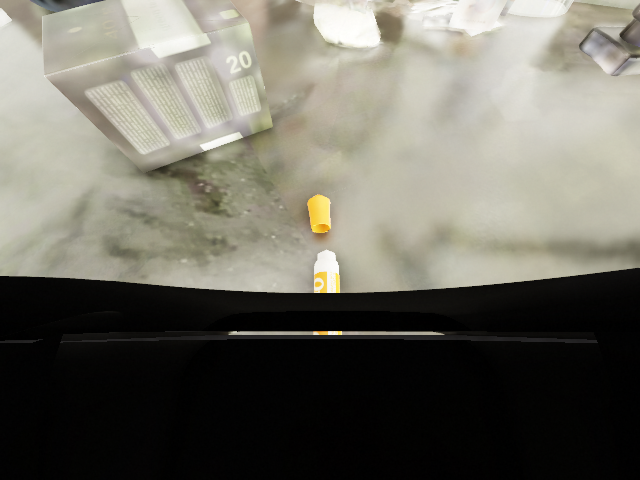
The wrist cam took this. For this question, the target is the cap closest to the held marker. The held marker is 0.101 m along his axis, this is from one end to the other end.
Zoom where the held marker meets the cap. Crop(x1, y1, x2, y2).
crop(270, 200, 390, 320)
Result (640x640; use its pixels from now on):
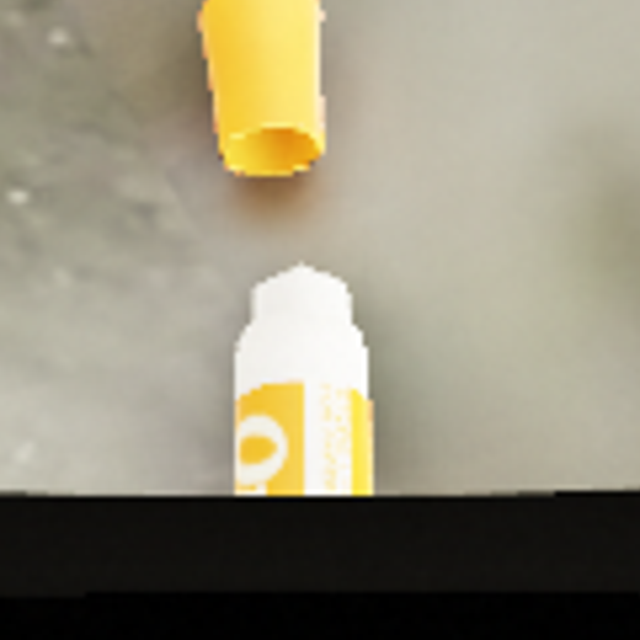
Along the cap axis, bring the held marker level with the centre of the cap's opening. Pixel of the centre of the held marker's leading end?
(288, 139)
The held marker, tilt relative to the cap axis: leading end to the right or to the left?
Right
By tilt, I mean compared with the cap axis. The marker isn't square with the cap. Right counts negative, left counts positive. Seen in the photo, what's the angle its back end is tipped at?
3.7°
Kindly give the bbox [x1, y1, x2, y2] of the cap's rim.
[224, 127, 318, 173]
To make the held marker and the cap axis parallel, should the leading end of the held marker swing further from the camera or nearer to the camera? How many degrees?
Nearer, 4.6 deg
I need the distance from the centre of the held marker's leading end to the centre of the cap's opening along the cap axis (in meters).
0.0196 m
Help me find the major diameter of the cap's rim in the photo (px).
94 px
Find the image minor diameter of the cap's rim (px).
45 px
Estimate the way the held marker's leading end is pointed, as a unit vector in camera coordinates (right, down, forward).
[0.00, -0.86, 0.50]
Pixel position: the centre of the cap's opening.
(271, 151)
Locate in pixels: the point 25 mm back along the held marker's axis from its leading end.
(303, 445)
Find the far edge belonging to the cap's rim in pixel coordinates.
(273, 173)
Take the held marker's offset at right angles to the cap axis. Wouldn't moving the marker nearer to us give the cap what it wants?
No
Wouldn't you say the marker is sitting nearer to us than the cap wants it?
Yes
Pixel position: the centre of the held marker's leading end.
(300, 266)
